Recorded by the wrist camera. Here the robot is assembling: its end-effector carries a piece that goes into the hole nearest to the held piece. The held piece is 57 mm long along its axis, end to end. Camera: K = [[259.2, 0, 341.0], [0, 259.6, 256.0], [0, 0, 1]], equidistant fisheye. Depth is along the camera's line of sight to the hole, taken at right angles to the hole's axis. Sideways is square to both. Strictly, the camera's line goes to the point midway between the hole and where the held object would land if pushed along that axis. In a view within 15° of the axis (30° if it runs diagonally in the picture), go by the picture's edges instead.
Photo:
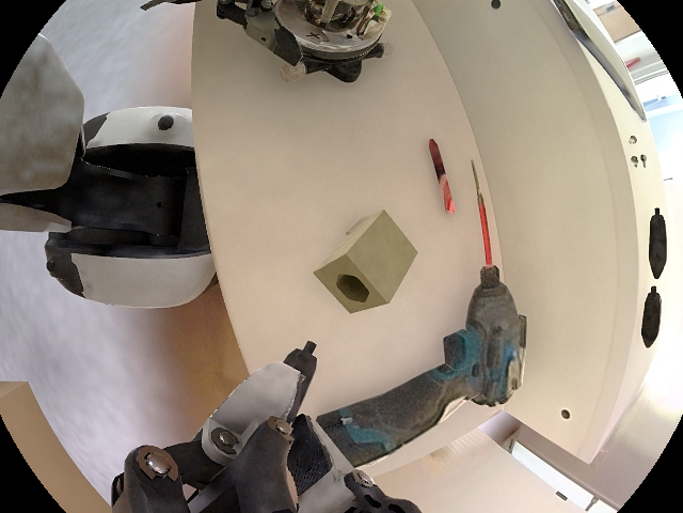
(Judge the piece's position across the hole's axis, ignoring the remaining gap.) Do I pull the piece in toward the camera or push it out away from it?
Pull it in toward the camera, 10.6 mm.
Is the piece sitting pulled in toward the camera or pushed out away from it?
Pushed out away from the camera, 10.6 mm.
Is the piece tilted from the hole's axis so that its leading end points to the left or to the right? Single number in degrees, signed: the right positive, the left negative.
-10
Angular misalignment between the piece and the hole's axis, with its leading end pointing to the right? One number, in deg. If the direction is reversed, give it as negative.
-10
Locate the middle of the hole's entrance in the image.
(352, 288)
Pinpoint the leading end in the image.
(312, 343)
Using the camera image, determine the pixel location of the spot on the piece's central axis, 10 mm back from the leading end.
(303, 360)
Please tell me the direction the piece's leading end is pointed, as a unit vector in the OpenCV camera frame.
[0.38, -0.68, 0.62]
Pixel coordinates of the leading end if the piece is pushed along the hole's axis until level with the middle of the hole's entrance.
(347, 297)
